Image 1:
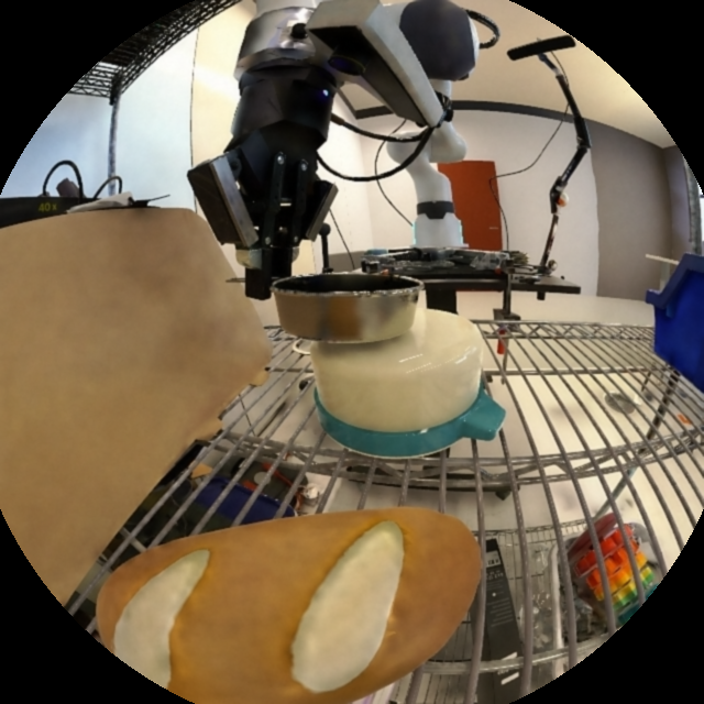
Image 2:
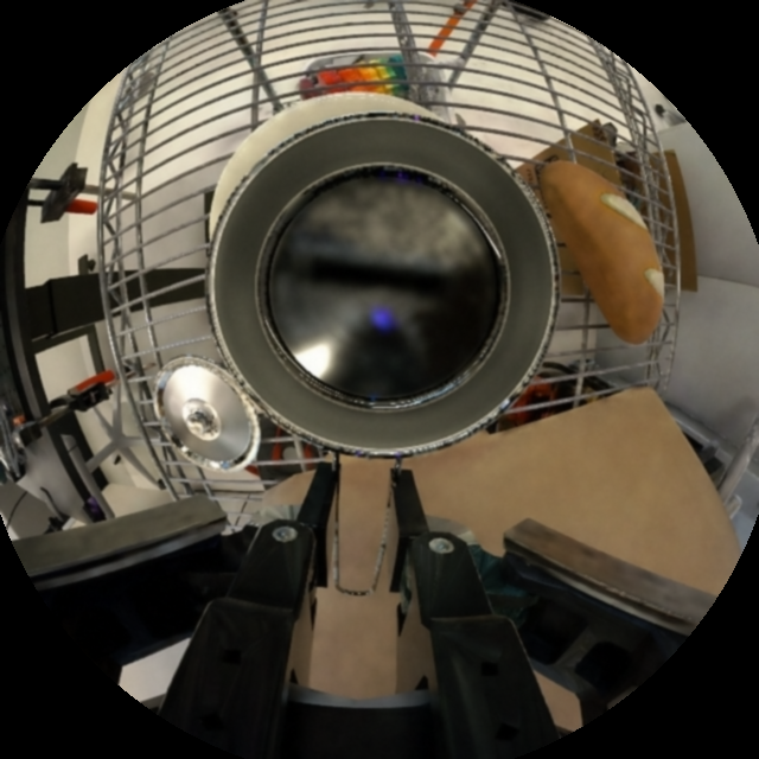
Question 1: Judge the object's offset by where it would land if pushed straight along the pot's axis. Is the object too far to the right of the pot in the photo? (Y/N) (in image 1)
N
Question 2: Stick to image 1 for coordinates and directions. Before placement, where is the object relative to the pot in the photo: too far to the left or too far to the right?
It's too far to the left.
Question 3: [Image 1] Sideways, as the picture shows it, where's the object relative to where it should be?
Too far left
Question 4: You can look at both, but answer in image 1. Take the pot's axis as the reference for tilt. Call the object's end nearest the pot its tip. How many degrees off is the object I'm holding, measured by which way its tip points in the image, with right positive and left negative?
-6.7°
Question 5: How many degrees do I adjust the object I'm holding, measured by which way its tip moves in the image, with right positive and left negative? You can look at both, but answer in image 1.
6.7°
